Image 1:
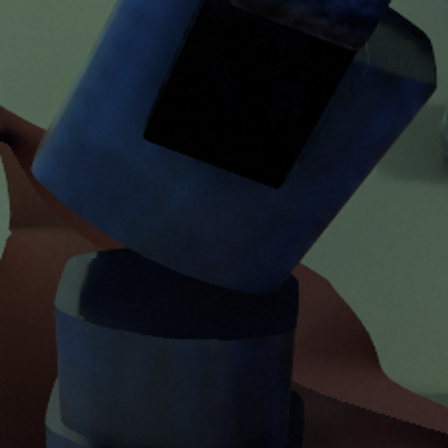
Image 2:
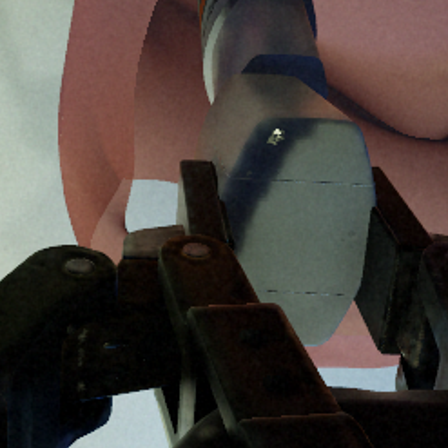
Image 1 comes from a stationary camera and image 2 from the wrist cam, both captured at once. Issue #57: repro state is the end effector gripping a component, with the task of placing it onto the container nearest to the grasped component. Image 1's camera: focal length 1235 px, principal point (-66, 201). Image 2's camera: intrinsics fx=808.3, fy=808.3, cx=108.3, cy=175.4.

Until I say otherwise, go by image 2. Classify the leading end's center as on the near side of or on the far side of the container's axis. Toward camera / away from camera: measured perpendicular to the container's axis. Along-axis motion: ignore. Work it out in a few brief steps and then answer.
Image 2: leading end at (254, 168), container at (271, 121)
Image 1: leading end at (158, 208), container at (176, 290)
Let g be the gap along the axis, d the offset away from image 2's camera, and s the offset to the right in image 2
s ≈ -5.9 mm
In image 2 it looks 10.2 mm out along the axis: 0.67 g + 0.74 d + 0.02 s = 10.2
In image 1 it looks 13.8 mm out along the axis: 0.8 g - 0.13 d - 0.59 s = 13.8
Solving: g = 13.2 mm, d = 2.0 mm
=> far side
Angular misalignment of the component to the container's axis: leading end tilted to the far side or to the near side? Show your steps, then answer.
If it were straight, the component would be seen about 45° from end-on
It's seen about 20° from end-on
Its back end leans 45 - 20 = 25° to the near side, so its leading end points to the far side
=> far side
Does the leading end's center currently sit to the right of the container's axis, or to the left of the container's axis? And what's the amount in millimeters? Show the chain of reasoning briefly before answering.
Leading end at (254, 168), container at (271, 121)
Gap along the axis ≈ 13.2 mm
Pushed straight on, it lands at (248, 131)
Its miss has a component of 24.0 px left
Scale that way ≈ 4.1 px/mm
Offset = 24.0 / 4.1 = 5.9 mm
=> left, 5.9 mm
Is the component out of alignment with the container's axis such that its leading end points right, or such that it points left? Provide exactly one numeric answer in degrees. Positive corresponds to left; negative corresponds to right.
7
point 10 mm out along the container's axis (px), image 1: (177, 242)
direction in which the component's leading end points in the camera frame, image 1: [-0.36, 0.72, 0.59]
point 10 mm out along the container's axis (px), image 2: (276, 148)
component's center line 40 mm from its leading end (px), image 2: (290, 230)
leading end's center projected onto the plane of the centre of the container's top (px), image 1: (157, 271)
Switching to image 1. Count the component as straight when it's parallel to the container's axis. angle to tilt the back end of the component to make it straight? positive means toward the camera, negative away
-2°
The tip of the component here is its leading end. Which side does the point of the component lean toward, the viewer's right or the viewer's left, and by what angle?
The viewer's left, 27°
